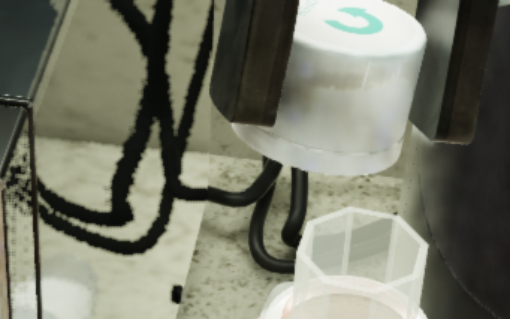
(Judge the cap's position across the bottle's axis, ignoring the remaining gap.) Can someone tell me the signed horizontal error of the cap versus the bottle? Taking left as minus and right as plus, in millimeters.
-11.0 mm

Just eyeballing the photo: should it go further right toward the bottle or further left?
It should go further right.

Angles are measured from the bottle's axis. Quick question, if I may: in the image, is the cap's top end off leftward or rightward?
It is off 7.2° rightward.

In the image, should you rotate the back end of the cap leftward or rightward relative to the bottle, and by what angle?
Leftward, 7.2°

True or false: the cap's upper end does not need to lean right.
true

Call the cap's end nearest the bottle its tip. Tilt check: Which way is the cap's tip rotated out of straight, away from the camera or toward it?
The tip is rotated 11.5° toward the camera.

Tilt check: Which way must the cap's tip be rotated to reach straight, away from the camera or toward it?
The tip must be rotated 11.5° away from the camera.

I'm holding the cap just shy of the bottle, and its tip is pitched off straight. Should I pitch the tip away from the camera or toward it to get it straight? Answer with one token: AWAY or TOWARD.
AWAY
